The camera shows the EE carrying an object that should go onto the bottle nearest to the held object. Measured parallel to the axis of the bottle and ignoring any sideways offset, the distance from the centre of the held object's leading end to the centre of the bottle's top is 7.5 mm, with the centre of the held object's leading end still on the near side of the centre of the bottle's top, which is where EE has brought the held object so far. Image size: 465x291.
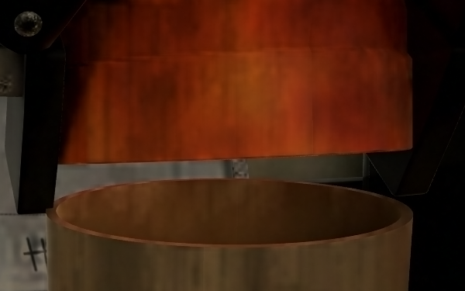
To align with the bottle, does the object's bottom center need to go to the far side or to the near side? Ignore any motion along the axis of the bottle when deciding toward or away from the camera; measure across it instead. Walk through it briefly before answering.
Bottom at [220, 156], bottle at [224, 206]
Gap along the axis ≈ 7.5 mm
Pushed straight on, it lands at [220, 192]
Its miss has a component of 13.5 px to the far side
Scale that way ≈ 0.91 px/mm
Offset = 13.5 / 0.91 = 14.8 mm
So: Near side
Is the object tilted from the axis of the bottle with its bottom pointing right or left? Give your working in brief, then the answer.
Bottom at [220, 156]
30 mm back along its center line: [216, 8]
If it were straight, that would be at [223, 6]
The difference has a component of 6.3 px left
At about 5.03 px/mm, that's 6.3 / 5.03 = 1.3 mm
Its top leans asin(1.3 / 30) = 2° that way, so its bottom points right
So: Right
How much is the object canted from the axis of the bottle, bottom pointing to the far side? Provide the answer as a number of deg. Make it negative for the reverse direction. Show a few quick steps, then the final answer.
If it were straight, the object would be seen about 82° from end-on
It's seen about 89° from end-on
Its top leans 89 - 82 = 7° to the far side, so its bottom points to the near side
So: -7
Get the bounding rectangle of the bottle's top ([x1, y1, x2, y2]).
[46, 177, 413, 246]
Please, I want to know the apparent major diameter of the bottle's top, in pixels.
368
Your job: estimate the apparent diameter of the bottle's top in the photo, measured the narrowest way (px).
69
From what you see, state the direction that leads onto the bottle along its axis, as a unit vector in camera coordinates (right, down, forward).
[0.02, 0.97, 0.23]
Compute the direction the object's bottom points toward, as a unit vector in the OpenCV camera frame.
[0.04, 0.99, 0.10]
